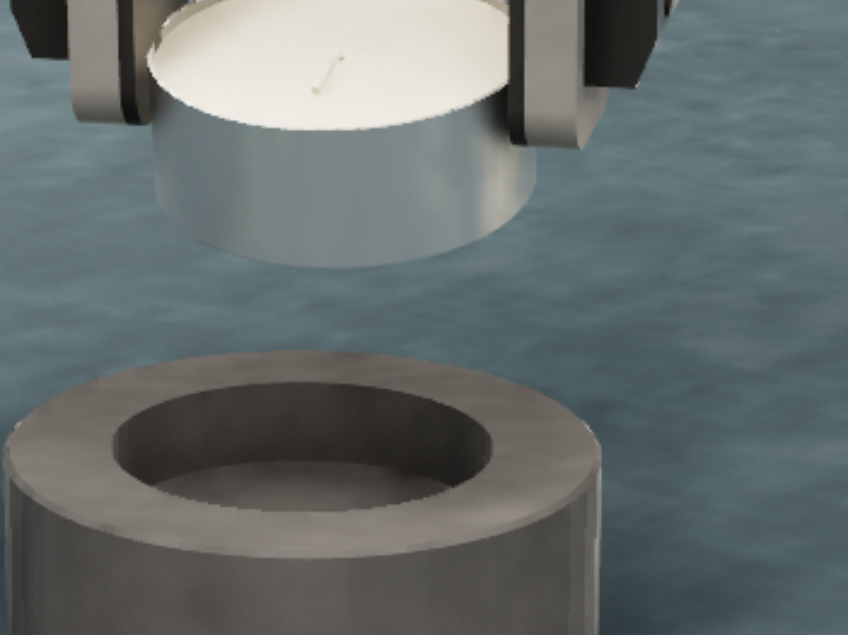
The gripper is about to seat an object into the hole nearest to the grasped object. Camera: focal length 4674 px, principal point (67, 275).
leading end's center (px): (345, 181)
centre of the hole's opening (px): (301, 444)
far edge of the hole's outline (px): (302, 382)
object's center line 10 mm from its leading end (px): (341, 91)
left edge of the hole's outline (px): (110, 443)
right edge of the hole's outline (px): (493, 445)
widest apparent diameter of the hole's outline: 382 px
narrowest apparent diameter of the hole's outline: 130 px
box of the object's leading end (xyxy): [155, 99, 536, 270]
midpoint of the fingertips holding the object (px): (343, 53)
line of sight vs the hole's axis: 70 degrees
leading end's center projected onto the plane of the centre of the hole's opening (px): (344, 480)
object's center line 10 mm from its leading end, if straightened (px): (346, 85)
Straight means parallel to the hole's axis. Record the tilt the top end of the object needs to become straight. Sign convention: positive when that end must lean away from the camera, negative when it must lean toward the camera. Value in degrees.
10°
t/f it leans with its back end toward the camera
true
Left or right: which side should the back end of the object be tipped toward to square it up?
Right
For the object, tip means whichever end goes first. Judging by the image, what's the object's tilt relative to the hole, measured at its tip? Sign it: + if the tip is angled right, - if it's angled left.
2°
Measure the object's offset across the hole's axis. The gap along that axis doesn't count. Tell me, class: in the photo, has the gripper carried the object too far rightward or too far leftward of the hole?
It has carried it too far rightward.
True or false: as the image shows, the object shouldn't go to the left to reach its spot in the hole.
False
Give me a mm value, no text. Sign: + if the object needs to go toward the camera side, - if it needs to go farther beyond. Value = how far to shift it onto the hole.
-11
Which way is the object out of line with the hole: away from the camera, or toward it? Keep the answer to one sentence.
It is out of line toward the camera.
